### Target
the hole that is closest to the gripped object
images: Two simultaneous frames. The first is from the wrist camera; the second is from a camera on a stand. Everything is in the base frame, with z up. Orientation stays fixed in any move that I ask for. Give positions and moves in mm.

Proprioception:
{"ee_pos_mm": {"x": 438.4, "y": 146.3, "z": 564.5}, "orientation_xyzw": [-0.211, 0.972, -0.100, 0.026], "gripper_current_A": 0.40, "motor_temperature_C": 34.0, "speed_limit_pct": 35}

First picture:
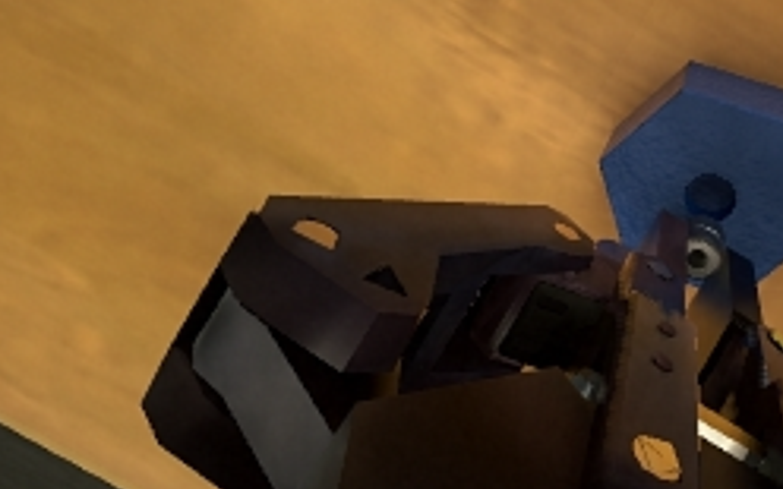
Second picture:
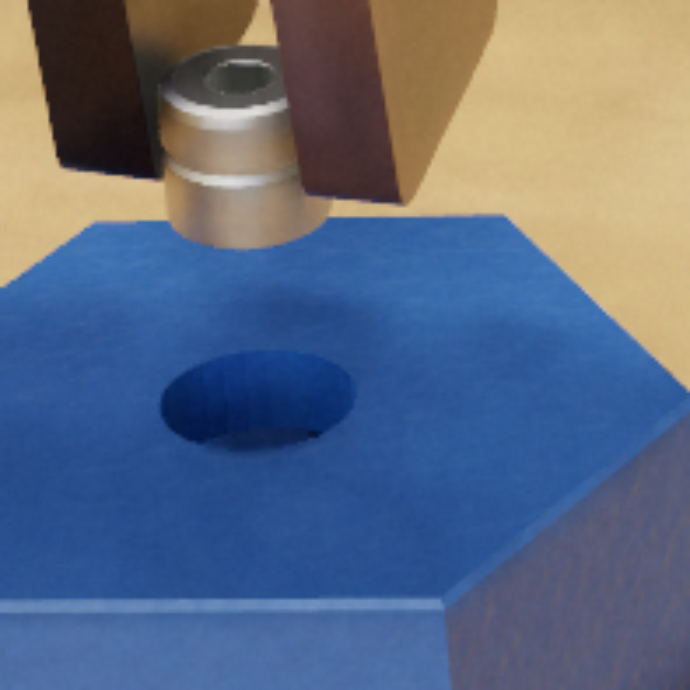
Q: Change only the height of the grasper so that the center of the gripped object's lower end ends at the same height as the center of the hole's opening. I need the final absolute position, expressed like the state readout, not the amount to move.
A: {"x": 438.4, "y": 146.3, "z": 552.0}
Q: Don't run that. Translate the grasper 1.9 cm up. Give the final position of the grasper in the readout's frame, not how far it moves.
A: {"x": 438.4, "y": 146.3, "z": 583.5}
